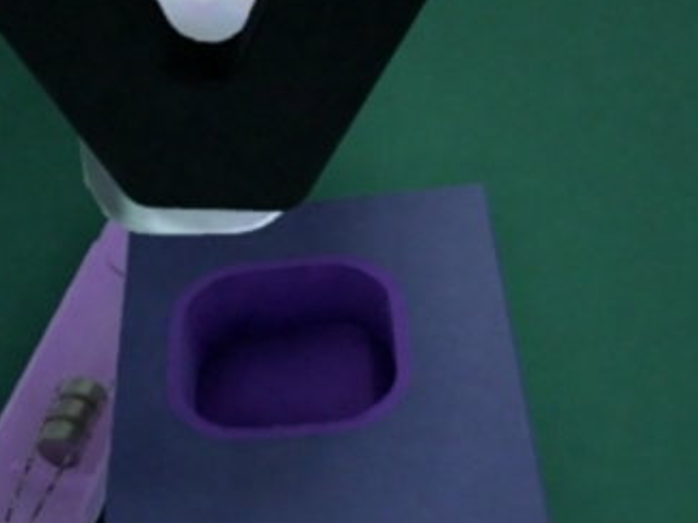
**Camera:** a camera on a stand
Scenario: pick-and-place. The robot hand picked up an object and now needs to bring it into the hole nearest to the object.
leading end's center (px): (195, 181)
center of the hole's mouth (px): (286, 342)
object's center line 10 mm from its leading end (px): (191, 92)
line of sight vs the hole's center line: 43°
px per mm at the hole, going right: 9.4
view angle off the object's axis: 50°
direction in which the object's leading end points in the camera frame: [0.06, 0.68, 0.73]
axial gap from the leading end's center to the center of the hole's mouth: 25.8 mm
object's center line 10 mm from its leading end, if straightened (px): (177, 93)
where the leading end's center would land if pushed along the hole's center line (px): (233, 364)
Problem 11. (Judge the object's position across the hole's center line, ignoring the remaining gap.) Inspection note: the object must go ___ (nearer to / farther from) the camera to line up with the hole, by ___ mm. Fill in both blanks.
Farther from, 1.9 mm
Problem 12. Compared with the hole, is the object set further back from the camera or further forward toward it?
Further forward
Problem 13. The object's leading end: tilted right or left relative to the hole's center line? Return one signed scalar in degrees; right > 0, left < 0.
-7
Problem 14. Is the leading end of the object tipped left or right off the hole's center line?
left
